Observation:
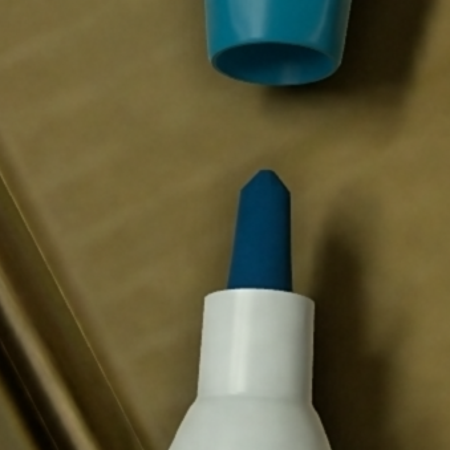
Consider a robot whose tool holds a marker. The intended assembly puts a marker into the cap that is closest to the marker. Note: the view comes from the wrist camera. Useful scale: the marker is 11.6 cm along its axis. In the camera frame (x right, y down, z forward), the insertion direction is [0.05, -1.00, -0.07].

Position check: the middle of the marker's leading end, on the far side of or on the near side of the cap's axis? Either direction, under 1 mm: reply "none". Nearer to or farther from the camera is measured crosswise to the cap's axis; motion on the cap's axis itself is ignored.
near side

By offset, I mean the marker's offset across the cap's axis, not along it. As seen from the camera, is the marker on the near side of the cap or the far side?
near

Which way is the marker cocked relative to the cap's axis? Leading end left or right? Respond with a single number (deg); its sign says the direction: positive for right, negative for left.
0

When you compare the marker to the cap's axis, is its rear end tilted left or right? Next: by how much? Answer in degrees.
0°
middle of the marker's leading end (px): (266, 172)

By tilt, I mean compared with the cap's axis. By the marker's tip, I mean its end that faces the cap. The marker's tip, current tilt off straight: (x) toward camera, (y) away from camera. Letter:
y
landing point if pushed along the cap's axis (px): (272, 55)

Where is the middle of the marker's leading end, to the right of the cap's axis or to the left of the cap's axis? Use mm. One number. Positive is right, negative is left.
0
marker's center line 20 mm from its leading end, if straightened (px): (255, 390)
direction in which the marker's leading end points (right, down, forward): [0.05, -1.00, 0.03]
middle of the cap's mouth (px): (274, 64)
